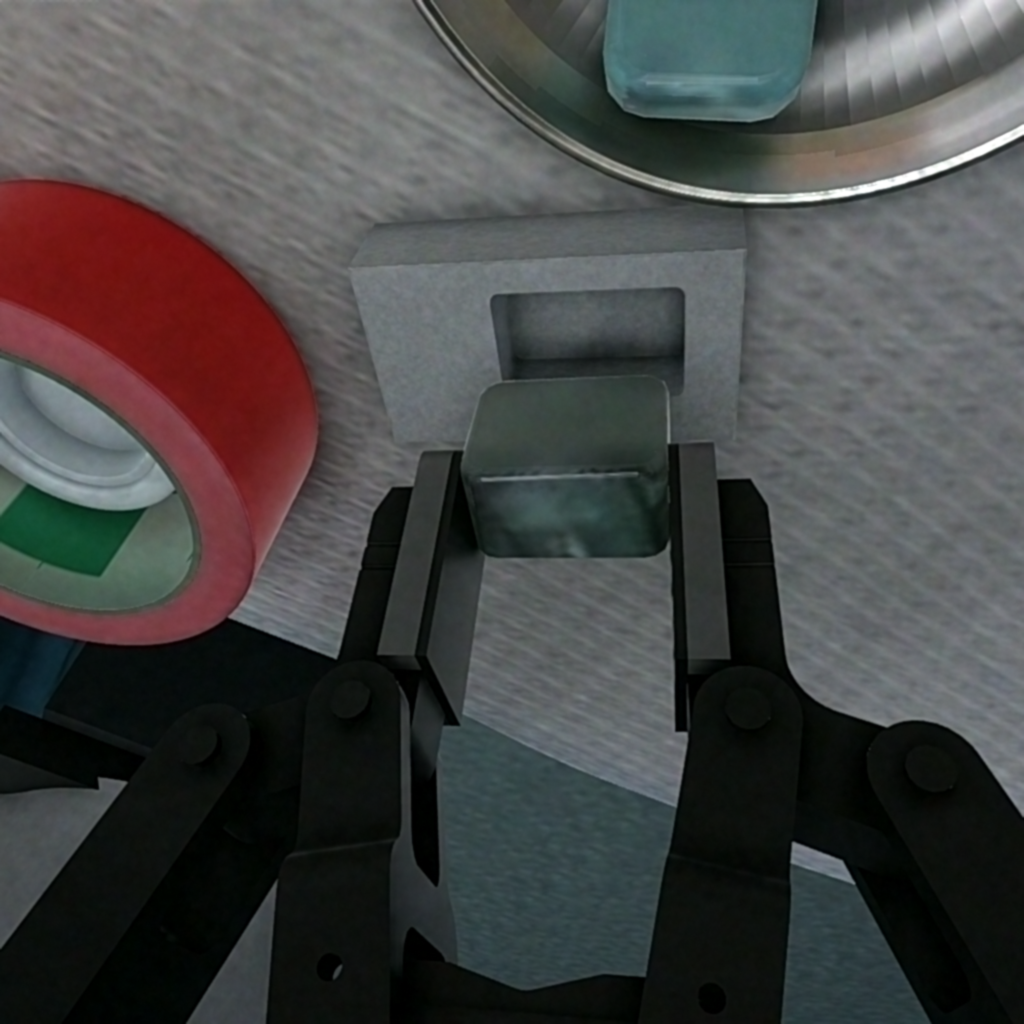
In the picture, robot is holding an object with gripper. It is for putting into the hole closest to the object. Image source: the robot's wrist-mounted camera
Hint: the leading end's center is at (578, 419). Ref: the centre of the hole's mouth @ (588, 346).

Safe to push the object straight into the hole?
No. Move the object 2.2 mm away from the camera. Then slide it straight in.
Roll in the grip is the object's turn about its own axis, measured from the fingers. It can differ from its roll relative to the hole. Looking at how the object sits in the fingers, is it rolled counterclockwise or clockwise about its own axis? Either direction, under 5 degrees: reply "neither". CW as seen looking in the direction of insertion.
neither
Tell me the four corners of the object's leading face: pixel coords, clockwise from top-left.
(487, 378), (661, 370), (665, 459), (504, 463)
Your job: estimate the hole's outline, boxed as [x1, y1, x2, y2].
[488, 286, 685, 399]
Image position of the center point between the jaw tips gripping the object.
(569, 513)
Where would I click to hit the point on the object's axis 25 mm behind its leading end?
(564, 518)
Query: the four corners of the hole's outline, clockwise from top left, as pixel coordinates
(488, 294), (685, 286), (684, 396), (504, 399)
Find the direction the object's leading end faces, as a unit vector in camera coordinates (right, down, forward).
[0.14, -0.67, 0.73]
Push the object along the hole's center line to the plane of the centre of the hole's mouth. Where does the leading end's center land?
(591, 337)
